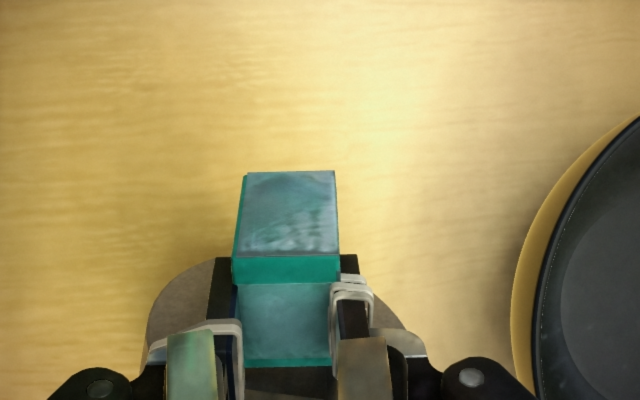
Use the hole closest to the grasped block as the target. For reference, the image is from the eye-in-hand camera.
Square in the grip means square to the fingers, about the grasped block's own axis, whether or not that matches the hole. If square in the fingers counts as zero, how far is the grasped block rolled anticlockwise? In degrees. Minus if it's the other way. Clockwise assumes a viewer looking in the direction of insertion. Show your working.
Across its leading end, its midline runs from [247, 319] to [339, 317]
Square in the fingers, that would run from [247, 320] to [339, 316]
So it's rolled about 1° clockwise
So: -1

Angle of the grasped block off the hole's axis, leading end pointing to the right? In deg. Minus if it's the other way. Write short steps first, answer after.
Leading end at [293, 318]
30 mm back along its center line: [288, 233]
If it were straight, that would be at [318, 235]
The difference has a component of 29.2 px to the left
At about 3.77 px/mm, that's 29.2 / 3.77 = 7.7 mm
Its back end leans asin(7.7 / 30) = 15° that way, so its leading end points to the right
So: 15

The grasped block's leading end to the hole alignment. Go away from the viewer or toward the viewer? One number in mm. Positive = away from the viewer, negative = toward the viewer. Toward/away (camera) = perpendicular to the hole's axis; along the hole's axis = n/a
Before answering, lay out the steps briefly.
Leading end at [293, 318], hole at [287, 338]
Gap along the axis ≈ 7.7 mm
Pushed straight in, it lands at [287, 338]
Its miss has a component of 0.4 px away from the viewer
Scale that way ≈ 2.36 px/mm
Offset = 0.4 / 2.36 = 0.2 mm
So: -0.2

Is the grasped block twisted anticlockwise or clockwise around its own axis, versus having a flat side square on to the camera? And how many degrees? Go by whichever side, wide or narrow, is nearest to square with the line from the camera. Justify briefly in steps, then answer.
Across its leading end, its midline runs from [247, 319] to [339, 317]
Square to the camera, that would run from [247, 321] to [339, 315]
So it's rolled about 3° clockwise
So: clockwise, 3 degrees

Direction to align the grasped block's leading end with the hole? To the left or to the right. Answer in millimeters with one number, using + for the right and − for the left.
-0.1

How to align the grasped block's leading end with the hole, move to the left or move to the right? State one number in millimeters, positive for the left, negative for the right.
0.1

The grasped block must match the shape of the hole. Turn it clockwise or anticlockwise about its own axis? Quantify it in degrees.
anticlockwise, 2 degrees

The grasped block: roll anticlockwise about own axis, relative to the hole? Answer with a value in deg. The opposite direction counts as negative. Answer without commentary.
-2
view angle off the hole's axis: 48 degrees
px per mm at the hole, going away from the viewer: 2.4
